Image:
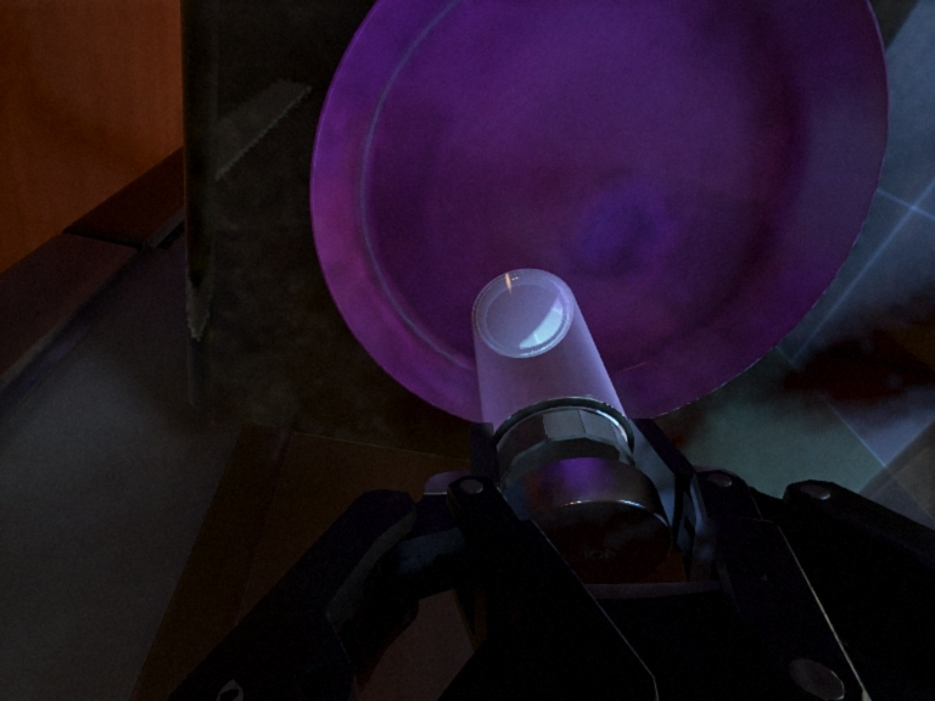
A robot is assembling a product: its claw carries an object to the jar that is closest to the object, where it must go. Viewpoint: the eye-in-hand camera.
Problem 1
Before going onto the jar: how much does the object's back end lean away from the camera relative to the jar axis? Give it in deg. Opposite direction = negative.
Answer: 2
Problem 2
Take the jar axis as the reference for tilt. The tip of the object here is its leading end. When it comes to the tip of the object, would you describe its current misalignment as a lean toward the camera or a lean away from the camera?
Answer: Toward
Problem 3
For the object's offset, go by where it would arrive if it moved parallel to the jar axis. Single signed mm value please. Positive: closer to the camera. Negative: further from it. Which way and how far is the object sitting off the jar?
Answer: -2.3
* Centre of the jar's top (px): x=568, y=482
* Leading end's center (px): x=575, y=511
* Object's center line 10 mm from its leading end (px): x=582, y=545
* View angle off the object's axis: 56°
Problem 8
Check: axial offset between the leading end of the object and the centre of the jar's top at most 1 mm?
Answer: No
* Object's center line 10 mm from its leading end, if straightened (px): x=583, y=544
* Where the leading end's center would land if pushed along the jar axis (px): x=569, y=488
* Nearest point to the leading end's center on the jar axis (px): x=574, y=506
